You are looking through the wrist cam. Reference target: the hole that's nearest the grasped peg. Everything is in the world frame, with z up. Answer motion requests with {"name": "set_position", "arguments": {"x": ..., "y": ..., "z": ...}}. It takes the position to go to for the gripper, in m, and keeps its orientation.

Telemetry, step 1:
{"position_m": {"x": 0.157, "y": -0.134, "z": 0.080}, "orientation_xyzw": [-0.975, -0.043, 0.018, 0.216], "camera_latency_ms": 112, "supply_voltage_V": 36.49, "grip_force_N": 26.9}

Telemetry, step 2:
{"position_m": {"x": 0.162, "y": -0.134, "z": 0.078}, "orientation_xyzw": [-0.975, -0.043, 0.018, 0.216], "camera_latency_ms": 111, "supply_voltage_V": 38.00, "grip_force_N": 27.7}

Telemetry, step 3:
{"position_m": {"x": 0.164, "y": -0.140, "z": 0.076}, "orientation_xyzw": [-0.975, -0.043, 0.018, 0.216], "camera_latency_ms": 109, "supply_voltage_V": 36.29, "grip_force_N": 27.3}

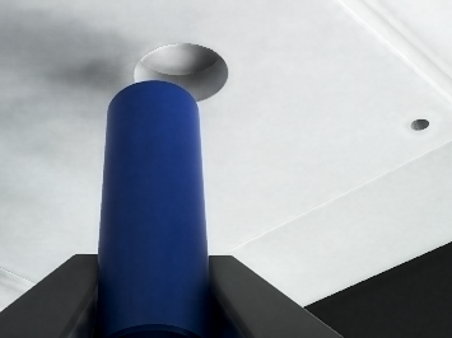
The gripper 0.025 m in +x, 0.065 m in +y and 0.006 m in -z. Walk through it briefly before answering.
Now at {"x": 0.164, "y": -0.140, "z": 0.076}
Move by {"x": 0.025, "y": 0.065, "z": -0.006}
x: 0.164 + 0.025 = 0.189
y: -0.140 + 0.065 = -0.075
z: 0.076 - 0.006 = 0.070
So: {"name": "set_position", "arguments": {"x": 0.189, "y": -0.075, "z": 0.070}}
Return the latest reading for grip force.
27.3 N
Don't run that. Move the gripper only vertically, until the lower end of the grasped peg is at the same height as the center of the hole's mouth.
{"name": "set_position", "arguments": {"x": 0.164, "y": -0.140, "z": 0.065}}
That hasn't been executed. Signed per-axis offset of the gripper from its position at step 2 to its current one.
{"x": 0.002, "y": -0.006, "z": -0.002}
